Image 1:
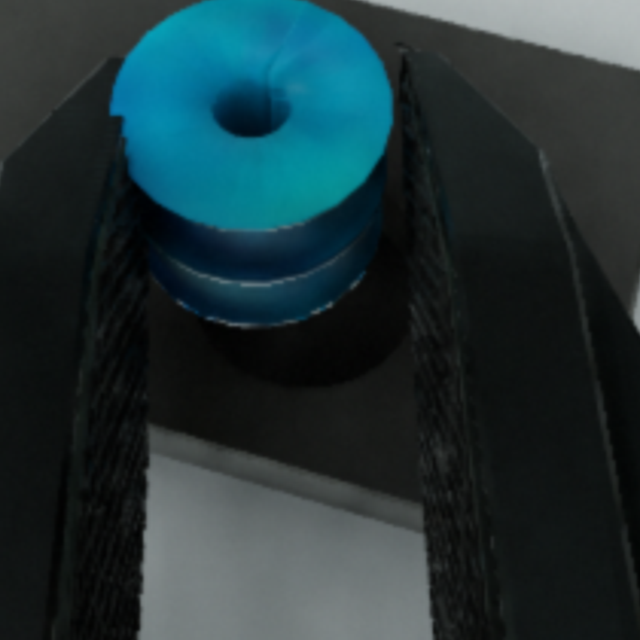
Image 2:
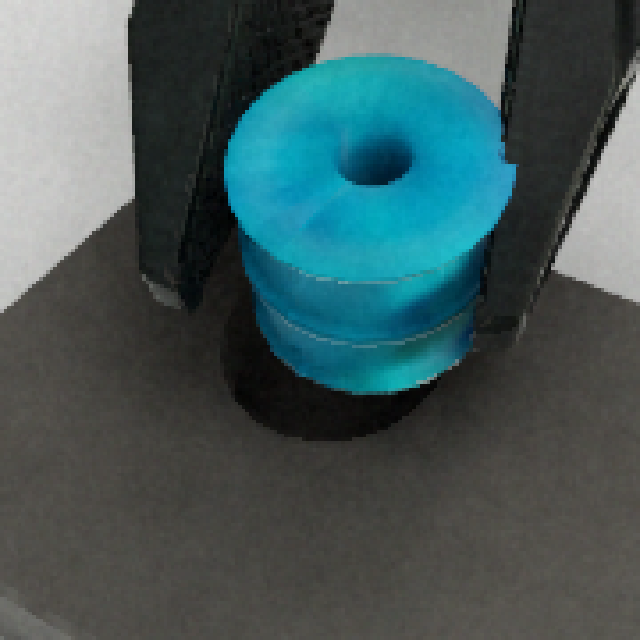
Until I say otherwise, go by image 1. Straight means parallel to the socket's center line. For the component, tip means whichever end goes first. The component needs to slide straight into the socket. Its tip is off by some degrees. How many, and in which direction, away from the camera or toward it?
8 degrees, toward the camera.

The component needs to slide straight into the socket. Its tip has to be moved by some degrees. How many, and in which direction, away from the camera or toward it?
8 degrees, away from the camera.

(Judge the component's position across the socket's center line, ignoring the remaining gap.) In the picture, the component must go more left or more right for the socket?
More right

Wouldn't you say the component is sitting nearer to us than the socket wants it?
No

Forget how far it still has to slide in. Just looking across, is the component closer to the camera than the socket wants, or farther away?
farther away

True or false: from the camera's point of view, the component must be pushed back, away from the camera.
False
